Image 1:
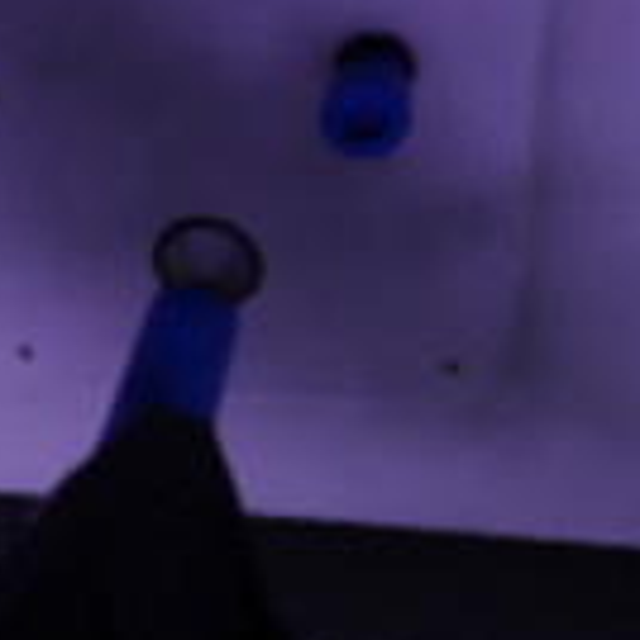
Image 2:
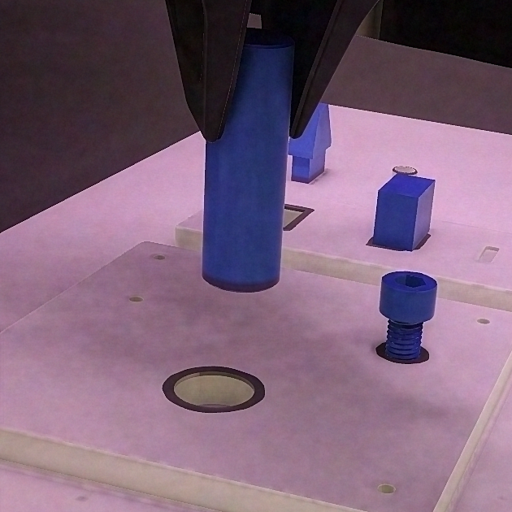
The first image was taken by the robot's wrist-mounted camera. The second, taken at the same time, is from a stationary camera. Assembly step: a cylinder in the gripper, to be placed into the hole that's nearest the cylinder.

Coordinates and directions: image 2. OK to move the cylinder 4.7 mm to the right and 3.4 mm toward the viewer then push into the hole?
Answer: Not yet. That move goes the wrong way. Move the cylinder 4.7 mm to the left and 3.4 mm toward the viewer. Then push it straight in.
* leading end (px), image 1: x=193, y=319
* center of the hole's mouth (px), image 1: x=207, y=265
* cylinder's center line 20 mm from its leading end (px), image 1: x=169, y=397
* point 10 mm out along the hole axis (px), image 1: x=196, y=294
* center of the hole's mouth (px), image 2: x=214, y=389
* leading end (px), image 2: x=240, y=278
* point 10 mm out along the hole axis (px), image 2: x=215, y=346
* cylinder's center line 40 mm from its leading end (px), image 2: x=250, y=86
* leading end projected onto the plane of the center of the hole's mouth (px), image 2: x=236, y=382
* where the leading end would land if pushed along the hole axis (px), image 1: x=220, y=244
